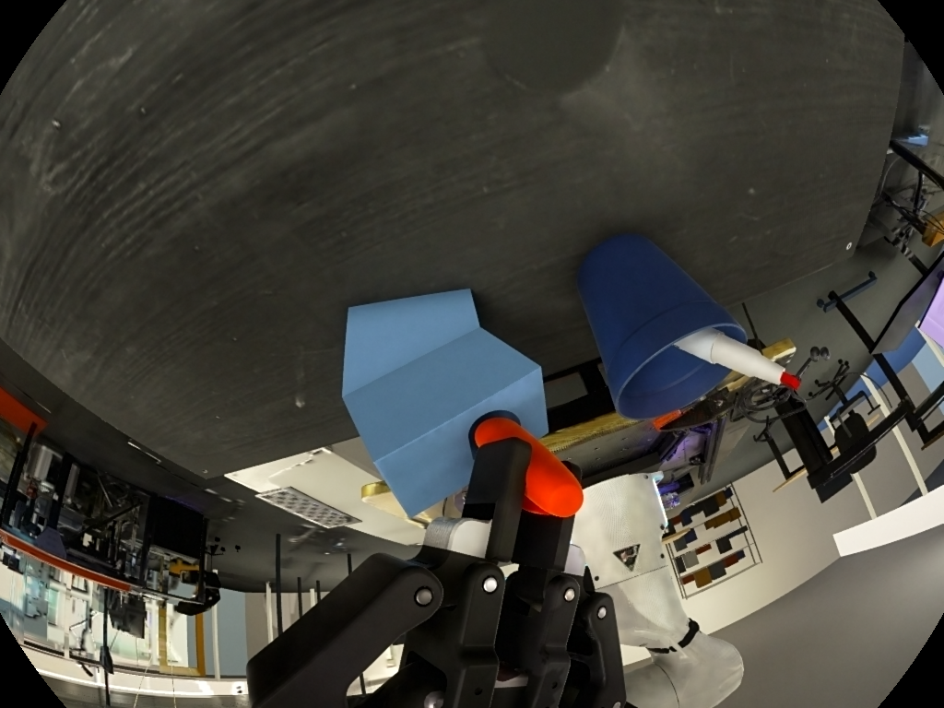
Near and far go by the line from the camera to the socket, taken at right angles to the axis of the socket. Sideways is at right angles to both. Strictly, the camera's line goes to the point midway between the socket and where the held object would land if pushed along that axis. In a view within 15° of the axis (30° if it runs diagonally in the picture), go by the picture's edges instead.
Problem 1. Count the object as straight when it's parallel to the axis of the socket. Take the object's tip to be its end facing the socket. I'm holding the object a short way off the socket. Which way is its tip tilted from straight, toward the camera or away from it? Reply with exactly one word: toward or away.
away
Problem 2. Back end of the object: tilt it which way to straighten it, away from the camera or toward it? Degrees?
Away from the camera, 19°
